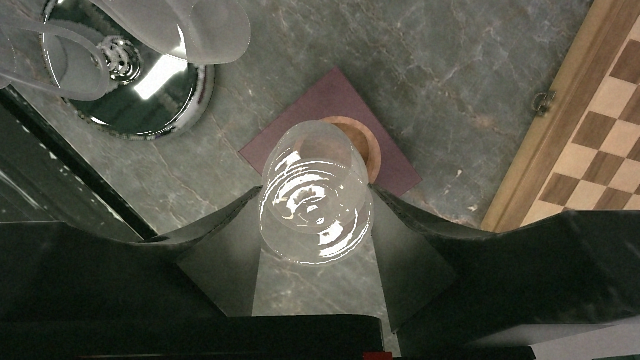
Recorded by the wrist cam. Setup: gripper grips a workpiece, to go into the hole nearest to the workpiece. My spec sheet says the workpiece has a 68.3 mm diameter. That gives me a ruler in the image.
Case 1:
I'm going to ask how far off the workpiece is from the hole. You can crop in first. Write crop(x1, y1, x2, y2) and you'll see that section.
crop(190, 50, 420, 280)
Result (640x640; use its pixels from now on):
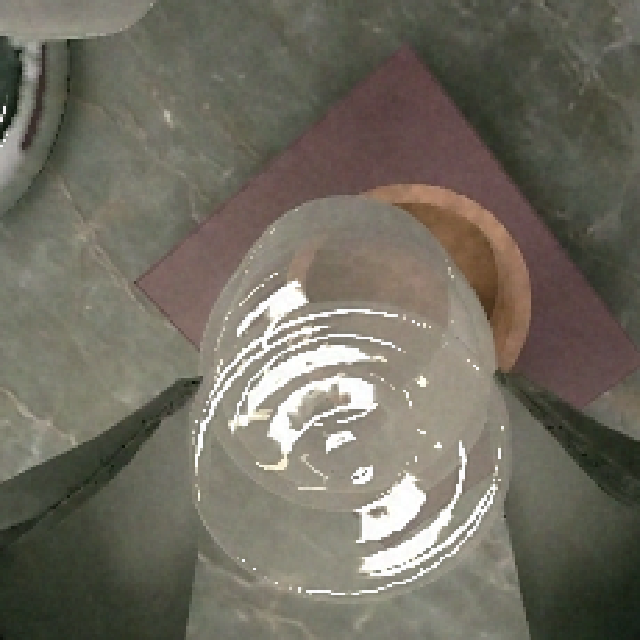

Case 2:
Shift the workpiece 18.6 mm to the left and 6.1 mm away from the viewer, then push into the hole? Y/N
No. That move goes the wrong way. Move the workpiece 18.6 mm to the right and 6.1 mm away from the viewer. Then push it straight in.

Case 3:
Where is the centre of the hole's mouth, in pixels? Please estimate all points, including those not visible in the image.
[407, 310]

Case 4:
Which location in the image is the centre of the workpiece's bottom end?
[347, 306]

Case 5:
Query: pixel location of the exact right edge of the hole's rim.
[514, 300]

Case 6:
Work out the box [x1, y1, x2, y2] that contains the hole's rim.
[300, 202, 514, 408]

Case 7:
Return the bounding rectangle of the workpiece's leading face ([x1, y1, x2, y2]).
[237, 194, 457, 408]

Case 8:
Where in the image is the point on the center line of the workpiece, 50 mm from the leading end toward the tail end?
[348, 354]

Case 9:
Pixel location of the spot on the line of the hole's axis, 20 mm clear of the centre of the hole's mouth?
[411, 328]

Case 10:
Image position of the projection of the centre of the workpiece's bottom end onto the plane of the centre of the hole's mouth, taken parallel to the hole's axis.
[348, 297]

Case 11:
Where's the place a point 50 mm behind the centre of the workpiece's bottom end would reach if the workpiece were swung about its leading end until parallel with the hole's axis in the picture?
[345, 359]
